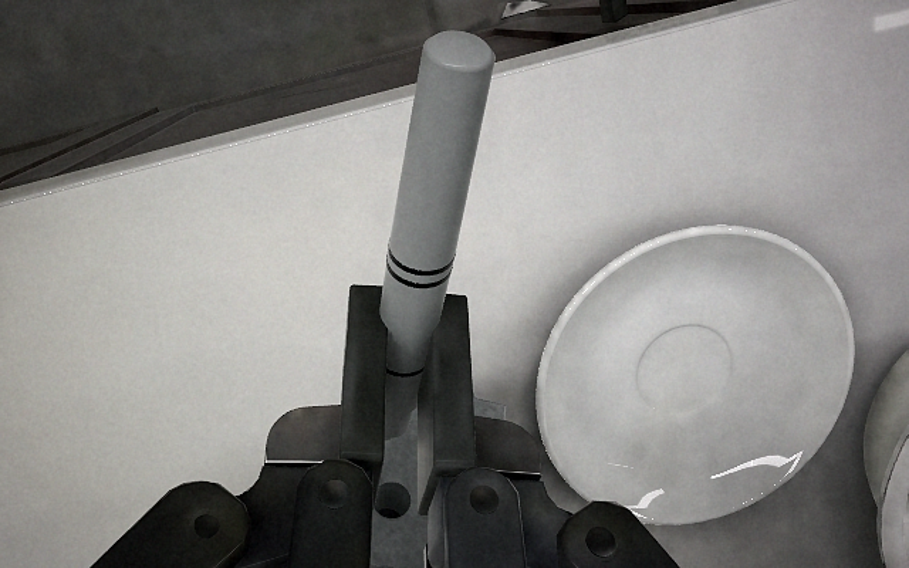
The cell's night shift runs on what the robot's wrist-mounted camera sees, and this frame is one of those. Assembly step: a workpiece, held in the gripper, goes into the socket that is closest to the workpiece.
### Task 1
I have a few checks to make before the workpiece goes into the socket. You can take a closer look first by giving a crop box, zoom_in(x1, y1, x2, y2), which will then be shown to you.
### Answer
zoom_in(270, 300, 520, 550)
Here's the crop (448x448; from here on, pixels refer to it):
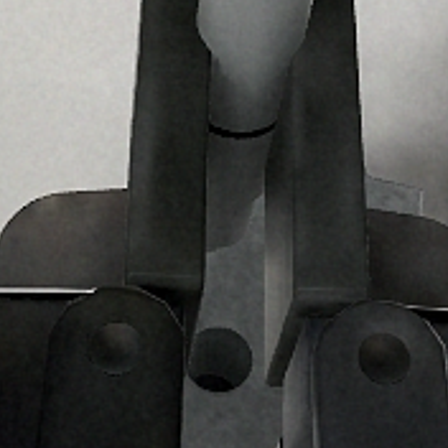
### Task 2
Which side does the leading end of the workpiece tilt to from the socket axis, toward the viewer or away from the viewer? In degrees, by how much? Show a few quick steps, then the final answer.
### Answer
If it were straight, the workpiece would be seen about 29° from end-on
It's seen about 31° from end-on
Its tail end leans 31 - 29 = 2° away from the viewer, so its leading end points toward the viewer
Answer: Toward, 2°
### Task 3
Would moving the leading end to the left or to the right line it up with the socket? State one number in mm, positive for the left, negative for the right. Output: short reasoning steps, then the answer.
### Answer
Leading end at (208, 247), socket at (218, 359)
Gap along the axis ≈ 33.3 mm
Pushed straight in, it lands at (189, 357)
Its miss has a component of 28.9 px to the left
Scale that way ≈ 6.73 px/mm
Offset = 28.9 / 6.73 = 4.3 mm
Answer: -4.3
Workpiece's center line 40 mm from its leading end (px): (241, 55)
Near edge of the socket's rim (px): (212, 392)
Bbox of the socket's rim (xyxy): [183, 327, 252, 392]
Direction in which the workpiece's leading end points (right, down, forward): [-0.15, 0.67, 0.73]
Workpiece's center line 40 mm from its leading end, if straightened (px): (241, 66)
